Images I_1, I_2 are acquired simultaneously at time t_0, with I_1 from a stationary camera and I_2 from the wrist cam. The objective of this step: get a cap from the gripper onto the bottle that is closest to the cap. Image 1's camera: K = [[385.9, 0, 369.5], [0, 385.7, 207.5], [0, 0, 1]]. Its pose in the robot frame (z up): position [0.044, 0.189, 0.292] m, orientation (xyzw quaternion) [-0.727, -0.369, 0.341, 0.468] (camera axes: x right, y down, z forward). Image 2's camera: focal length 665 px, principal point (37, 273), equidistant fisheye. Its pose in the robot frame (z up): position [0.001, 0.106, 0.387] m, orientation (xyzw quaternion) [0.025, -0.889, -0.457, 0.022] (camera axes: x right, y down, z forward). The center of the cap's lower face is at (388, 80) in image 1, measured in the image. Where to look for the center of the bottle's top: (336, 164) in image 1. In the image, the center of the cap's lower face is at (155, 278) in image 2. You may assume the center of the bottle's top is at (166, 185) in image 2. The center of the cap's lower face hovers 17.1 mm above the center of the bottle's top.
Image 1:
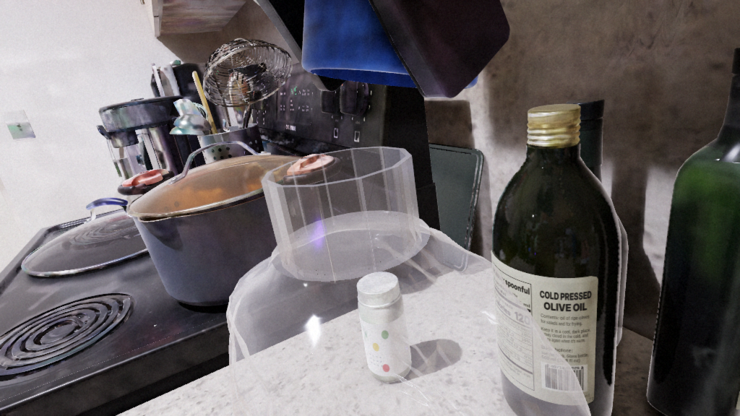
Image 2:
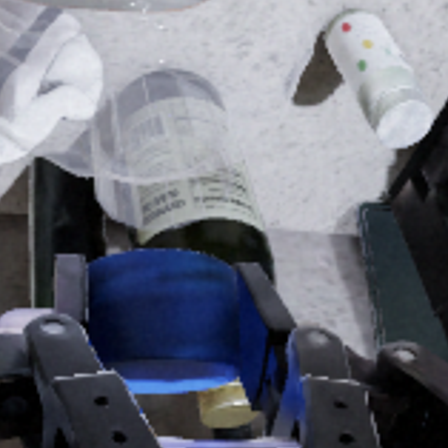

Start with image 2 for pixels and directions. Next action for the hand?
Swing the cap's back end 7 degrees right and 14 degrees to the near side, pivoting on its leading end. Shift the cap 0.7 cm right and 1.6 cm to the near side. Then slide it straight on.
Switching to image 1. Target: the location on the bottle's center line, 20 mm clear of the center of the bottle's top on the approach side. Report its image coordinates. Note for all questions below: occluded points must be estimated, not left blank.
(320, 78)
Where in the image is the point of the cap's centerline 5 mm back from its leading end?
(390, 58)
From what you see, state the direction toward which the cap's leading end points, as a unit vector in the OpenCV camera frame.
[-0.10, 0.96, 0.24]
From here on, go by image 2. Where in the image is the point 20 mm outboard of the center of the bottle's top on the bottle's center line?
(177, 247)
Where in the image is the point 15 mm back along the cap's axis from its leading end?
(156, 334)
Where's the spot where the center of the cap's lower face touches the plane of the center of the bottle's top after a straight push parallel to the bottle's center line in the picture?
(148, 227)
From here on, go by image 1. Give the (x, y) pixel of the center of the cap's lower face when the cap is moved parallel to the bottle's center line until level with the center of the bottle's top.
(397, 149)
